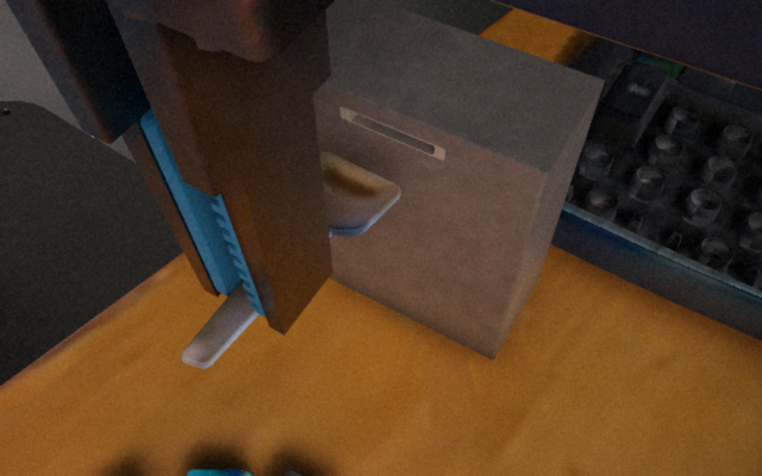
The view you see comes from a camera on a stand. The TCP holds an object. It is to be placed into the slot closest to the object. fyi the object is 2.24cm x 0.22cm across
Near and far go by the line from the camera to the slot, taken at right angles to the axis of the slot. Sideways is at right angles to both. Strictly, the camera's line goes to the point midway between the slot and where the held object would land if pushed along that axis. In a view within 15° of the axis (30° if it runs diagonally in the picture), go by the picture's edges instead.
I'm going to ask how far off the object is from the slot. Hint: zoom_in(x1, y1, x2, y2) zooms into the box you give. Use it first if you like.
zoom_in(80, 16, 540, 476)
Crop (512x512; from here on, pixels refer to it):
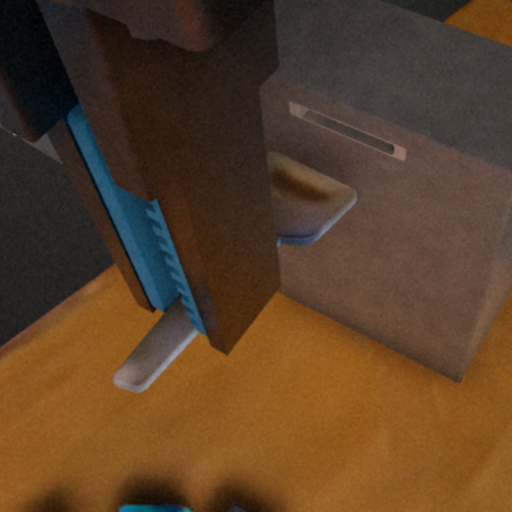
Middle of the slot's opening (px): [346, 130]
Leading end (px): [314, 170]
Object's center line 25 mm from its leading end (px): [244, 248]
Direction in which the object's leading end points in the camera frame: [0.52, -0.65, 0.56]
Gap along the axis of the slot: 12 mm
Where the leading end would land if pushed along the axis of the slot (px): [344, 135]
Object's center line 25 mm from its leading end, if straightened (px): [245, 251]
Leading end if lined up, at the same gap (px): [315, 166]

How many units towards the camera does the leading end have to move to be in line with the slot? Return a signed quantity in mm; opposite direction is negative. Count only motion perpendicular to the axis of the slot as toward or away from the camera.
1

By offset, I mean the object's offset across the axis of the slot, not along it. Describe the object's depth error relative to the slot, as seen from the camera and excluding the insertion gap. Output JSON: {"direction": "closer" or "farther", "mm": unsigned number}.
{"direction": "farther", "mm": 1}

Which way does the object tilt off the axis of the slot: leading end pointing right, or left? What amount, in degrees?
1 degree right

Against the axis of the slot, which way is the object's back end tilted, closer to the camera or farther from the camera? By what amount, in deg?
1 degree closer

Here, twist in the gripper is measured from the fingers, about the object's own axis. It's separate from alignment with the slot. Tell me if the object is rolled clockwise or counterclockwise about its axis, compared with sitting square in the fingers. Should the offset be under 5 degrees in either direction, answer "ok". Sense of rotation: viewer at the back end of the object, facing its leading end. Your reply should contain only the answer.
ok
